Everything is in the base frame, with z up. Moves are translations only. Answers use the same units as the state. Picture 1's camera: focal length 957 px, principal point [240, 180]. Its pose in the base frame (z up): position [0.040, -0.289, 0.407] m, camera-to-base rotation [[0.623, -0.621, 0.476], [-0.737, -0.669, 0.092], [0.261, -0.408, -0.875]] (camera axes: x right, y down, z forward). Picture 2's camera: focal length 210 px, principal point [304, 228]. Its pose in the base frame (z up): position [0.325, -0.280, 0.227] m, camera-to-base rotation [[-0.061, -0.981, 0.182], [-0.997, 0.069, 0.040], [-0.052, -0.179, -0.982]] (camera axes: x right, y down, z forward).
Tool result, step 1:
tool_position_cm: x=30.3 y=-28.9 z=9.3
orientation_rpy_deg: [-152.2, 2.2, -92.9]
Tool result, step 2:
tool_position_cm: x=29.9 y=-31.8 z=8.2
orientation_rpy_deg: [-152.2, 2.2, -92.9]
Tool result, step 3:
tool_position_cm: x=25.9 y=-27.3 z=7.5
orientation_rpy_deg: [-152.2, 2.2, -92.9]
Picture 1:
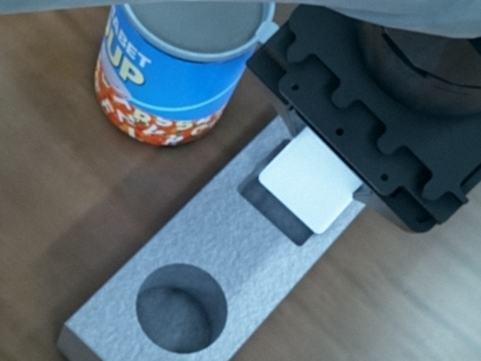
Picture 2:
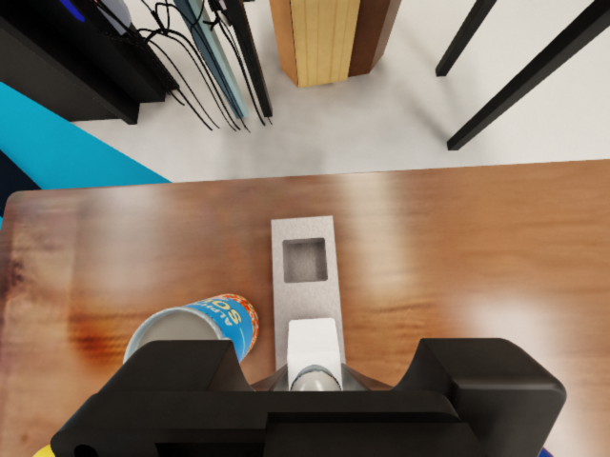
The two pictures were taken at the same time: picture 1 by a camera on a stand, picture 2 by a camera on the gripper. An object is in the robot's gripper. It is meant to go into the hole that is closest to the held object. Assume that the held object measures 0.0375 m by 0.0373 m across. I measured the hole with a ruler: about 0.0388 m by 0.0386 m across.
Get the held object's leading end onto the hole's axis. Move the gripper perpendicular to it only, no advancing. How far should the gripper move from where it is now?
x=-0.9 y=0.3 z=0.0
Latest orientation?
[-152.2, 2.2, -92.9]
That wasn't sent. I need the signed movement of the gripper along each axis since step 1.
x=-4.4 y=1.6 z=-1.8
